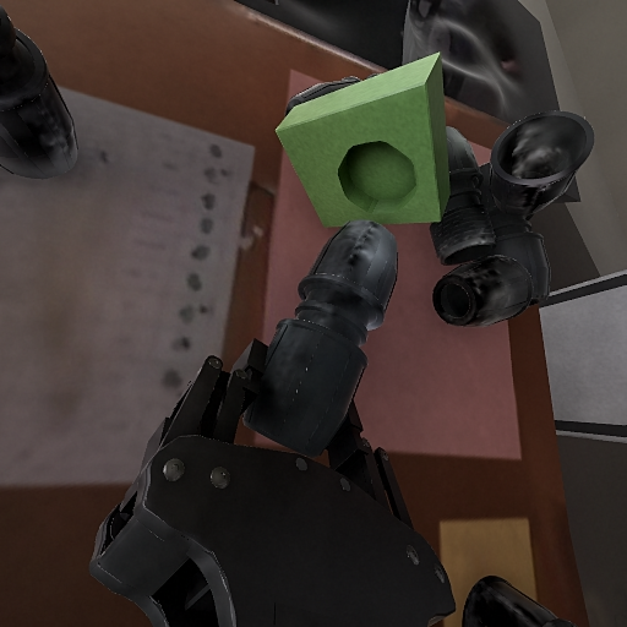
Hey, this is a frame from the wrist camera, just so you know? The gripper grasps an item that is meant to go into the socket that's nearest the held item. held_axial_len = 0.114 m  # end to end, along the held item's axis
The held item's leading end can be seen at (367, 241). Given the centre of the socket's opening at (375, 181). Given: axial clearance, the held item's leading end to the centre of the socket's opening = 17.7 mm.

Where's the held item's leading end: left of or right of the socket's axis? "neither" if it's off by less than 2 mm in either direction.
Right
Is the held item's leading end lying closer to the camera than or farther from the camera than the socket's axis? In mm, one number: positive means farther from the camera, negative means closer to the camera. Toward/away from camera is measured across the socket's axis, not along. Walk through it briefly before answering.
Leading end at (367, 241), socket at (375, 181)
Gap along the axis ≈ 17.7 mm
Pushed straight in, it lands at (377, 220)
Its miss has a component of 33.8 px farther from the camera
Scale that way ≈ 1.44 px/mm
Offset = 33.8 / 1.44 = 23.5 mm
Final answer: 23.5
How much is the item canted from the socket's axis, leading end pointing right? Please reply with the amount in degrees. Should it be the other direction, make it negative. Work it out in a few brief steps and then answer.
Leading end at (367, 241)
50 mm back along its center line: (335, 313)
If it were straight, that would be at (335, 313)
The difference has a component of 0.6 px right
At about 1.98 px/mm, that's 0.6 / 1.98 = 0.3 mm
Its back end leans asin(0.3 / 50) = 0° that way
Final answer: 0
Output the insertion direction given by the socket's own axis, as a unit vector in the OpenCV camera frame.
[0.41, -0.83, 0.38]
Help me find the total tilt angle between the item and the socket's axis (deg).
1°
